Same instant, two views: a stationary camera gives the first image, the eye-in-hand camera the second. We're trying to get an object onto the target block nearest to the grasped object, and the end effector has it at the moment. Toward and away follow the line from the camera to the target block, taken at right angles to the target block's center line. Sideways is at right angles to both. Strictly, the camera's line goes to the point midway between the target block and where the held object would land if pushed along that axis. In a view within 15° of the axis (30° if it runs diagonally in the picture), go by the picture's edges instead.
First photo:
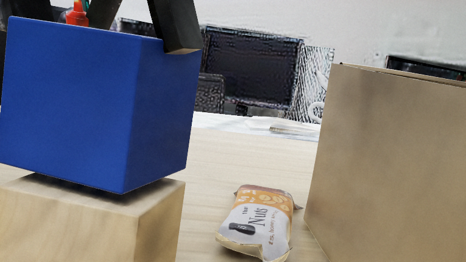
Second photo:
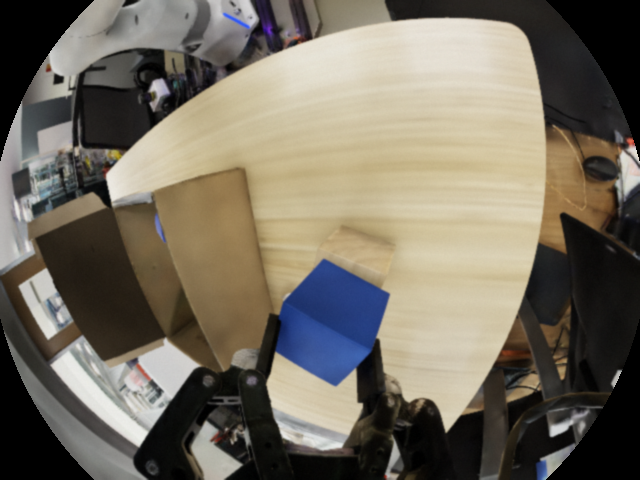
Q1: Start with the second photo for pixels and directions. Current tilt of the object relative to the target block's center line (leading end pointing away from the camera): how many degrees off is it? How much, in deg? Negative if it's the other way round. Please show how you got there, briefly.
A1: If it were straight, the object would be seen about 42° from end-on
It's seen about 43° from end-on
Its back end leans 43 - 42 = 1° farther from the camera, so its leading end points closer to the camera
Final answer: -1
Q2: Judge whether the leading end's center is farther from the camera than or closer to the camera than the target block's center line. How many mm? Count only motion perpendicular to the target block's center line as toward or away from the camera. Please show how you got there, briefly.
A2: The second photo: leading end at [343, 300], target block at [342, 289]
The first photo: leading end at [98, 166], target block at [100, 183]
Let g be the gap along the axis, d the offset away from the second photo's camera, and s the offset to the right in the second photo
s ≈ 4.9 mm
In the second photo it looks 6.3 mm out along the axis: 0.65 g + 0.76 d - 0.02 s = 6.3
In the first photo it looks 6.2 mm out along the axis: 0.96 g + 0.23 d + 0.15 s = 6.2
Solving: g = 4.6 mm, d = 4.5 mm
Final answer: farther, 4.5 mm
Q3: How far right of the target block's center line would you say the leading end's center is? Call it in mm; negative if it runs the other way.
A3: 4.9
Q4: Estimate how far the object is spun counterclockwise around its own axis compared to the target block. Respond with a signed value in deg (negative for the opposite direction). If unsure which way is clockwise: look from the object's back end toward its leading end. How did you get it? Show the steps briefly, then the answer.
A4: Across its leading end, its midline runs from [313, 283] to [374, 317]
Matched to the target block, that would run from [312, 286] to [376, 314]
So it's rolled about 7° clockwise
Final answer: -7
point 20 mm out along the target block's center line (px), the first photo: [106, 130]
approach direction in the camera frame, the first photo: [-0.14, 0.98, 0.15]
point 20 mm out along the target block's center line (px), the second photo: [332, 306]
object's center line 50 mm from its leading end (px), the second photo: [313, 350]
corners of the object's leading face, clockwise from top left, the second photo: [323, 257], [391, 293], [360, 336], [305, 305]
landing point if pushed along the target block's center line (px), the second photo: [345, 297]
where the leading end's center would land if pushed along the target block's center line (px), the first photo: [96, 177]
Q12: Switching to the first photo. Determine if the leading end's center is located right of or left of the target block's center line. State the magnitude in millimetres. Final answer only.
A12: left, 1.6 mm
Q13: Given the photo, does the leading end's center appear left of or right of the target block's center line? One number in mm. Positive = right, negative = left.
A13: -1.6
